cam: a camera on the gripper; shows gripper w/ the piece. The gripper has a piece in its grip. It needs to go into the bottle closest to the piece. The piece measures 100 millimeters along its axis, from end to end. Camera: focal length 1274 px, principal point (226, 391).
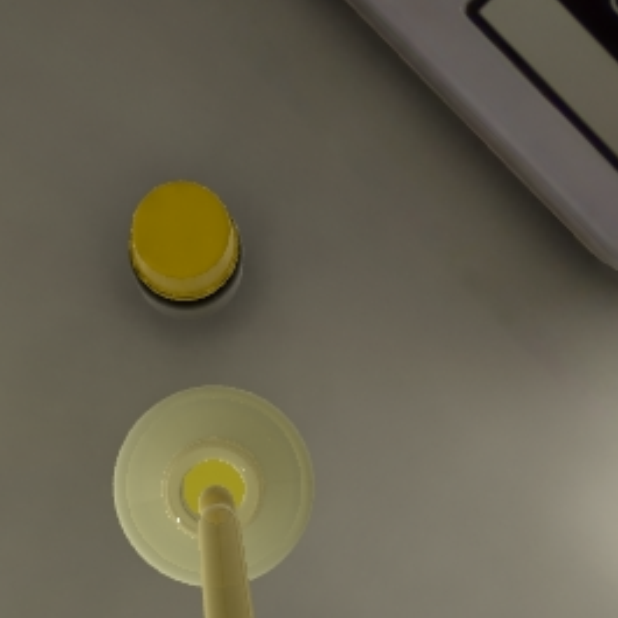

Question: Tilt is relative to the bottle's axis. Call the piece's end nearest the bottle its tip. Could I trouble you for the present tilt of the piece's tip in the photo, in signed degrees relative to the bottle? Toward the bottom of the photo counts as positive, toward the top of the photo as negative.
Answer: -24°

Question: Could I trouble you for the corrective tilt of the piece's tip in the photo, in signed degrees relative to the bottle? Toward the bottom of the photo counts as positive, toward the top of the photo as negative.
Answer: +24°

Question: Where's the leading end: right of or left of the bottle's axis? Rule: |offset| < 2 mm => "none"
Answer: none

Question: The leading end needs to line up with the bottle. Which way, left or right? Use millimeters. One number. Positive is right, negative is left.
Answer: -1

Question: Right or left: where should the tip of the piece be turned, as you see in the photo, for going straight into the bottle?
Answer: right

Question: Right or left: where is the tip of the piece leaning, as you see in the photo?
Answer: left

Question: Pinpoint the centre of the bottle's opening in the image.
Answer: (213, 491)

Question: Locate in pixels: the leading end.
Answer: (215, 496)

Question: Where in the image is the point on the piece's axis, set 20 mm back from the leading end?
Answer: (222, 554)

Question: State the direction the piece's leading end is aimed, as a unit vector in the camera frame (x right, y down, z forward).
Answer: [-0.06, -0.36, 0.93]

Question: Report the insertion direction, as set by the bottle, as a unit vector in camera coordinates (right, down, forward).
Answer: [0.00, 0.04, 1.00]

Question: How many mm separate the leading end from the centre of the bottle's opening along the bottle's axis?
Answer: Can't tell exactly when looking along the axis: about 10 to 34 mm. A look from the side would settle it.

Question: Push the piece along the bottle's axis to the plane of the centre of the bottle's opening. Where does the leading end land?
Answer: (216, 493)

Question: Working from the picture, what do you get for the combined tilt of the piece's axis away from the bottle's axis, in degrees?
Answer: 24 deg
